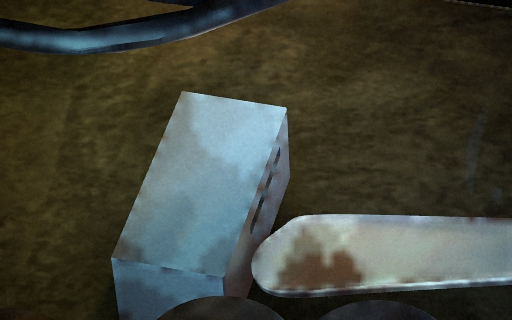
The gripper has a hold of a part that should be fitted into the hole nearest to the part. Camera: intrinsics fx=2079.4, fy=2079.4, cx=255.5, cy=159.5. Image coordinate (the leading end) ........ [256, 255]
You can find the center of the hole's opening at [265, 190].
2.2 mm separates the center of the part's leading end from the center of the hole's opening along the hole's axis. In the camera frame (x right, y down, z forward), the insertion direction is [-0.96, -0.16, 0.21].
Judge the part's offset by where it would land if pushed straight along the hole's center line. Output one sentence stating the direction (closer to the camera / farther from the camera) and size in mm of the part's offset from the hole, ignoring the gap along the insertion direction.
The part is 7.3 mm closer to the camera.

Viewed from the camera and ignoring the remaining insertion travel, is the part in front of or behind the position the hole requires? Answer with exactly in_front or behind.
in_front

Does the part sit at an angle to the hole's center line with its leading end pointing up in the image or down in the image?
down

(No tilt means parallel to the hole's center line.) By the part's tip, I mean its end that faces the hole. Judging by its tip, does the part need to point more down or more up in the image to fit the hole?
up
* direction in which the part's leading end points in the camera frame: [-0.84, 0.03, 0.54]

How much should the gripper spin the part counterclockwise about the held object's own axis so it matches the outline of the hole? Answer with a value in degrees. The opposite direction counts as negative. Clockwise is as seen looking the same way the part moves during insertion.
+2

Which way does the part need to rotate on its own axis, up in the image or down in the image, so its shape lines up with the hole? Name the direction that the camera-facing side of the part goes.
down
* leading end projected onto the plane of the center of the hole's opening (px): [250, 254]

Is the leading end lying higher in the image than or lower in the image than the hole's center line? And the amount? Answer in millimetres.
lower, 22.5 mm

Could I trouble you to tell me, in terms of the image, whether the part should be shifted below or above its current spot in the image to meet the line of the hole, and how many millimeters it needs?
Above, 22.5 mm

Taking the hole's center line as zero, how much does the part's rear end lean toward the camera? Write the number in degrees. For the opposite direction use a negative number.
+21

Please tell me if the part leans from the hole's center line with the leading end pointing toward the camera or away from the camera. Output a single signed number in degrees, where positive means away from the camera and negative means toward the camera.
+21
